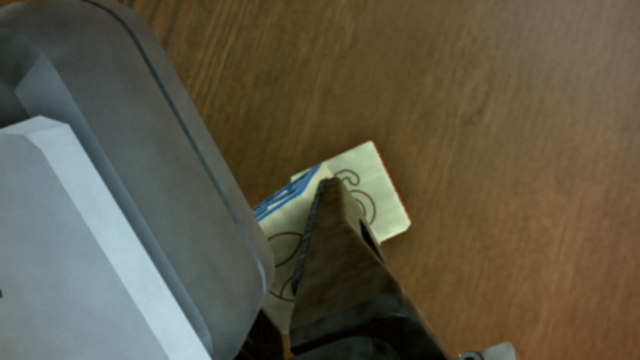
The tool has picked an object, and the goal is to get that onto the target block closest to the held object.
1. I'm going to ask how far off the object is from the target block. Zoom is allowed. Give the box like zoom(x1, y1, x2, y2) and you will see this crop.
zoom(190, 20, 530, 360)
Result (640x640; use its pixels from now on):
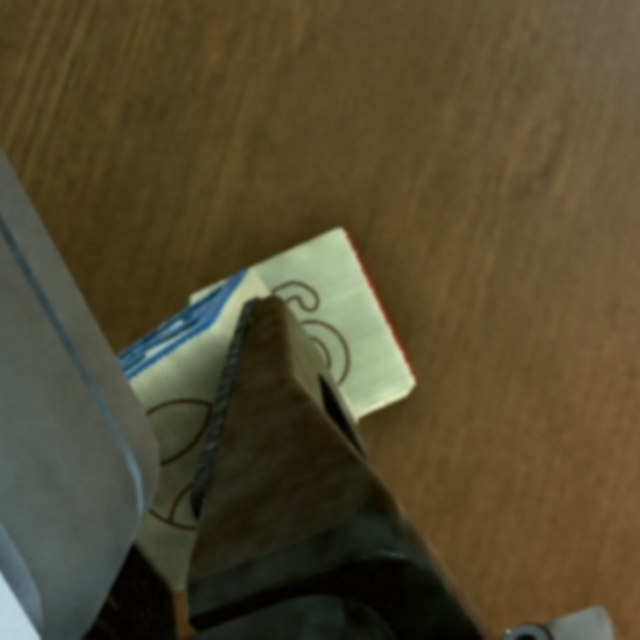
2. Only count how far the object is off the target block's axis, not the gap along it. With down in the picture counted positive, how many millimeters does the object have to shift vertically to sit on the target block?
-9.0 mm
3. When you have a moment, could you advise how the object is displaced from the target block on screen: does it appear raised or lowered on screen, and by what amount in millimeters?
Lowered, 9.0 mm
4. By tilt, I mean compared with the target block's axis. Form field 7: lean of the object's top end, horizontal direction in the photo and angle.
Left, 5°
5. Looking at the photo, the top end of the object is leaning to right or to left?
left
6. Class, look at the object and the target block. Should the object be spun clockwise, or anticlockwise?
clockwise
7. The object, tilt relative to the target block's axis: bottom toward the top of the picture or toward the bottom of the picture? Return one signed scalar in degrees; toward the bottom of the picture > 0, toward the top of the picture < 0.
-23
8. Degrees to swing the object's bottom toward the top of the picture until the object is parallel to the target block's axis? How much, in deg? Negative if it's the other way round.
-23
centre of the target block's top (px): [300, 339]
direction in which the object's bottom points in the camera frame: [0.17, -0.28, 0.95]
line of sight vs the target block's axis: 6 deg
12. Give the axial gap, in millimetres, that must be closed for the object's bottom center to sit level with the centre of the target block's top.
Can't tell exactly from nearly end-on: about 3 to 24 mm. A look from the side would help.
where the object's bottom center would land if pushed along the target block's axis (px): [238, 392]
